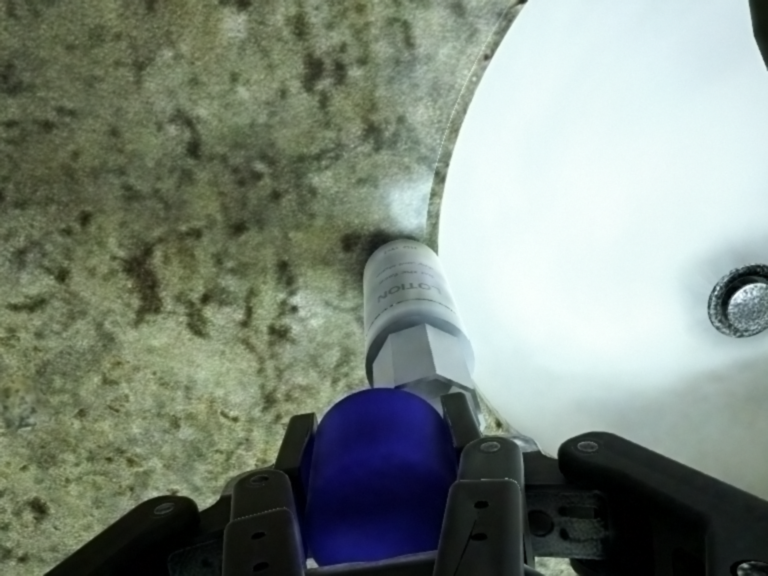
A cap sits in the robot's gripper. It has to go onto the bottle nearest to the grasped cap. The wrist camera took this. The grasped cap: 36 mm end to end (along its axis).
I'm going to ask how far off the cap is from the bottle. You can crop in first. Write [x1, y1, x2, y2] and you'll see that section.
[190, 196, 570, 576]
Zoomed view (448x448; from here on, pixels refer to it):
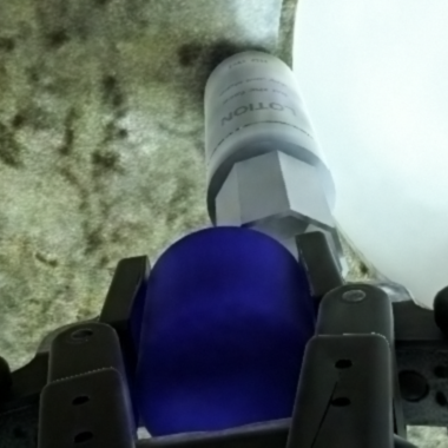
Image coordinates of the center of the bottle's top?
(284, 268)
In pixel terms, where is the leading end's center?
(226, 297)
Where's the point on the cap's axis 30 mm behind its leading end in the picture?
(229, 389)
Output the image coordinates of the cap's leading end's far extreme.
(236, 364)
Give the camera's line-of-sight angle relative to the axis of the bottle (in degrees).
33°
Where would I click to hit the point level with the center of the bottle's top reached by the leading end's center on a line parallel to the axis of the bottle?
(225, 278)
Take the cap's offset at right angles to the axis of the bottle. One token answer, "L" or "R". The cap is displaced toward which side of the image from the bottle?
L
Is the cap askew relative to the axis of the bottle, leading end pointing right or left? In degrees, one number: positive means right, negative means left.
1
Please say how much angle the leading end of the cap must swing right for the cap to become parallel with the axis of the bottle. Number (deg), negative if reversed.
-1
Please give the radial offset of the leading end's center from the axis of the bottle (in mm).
14.0 mm
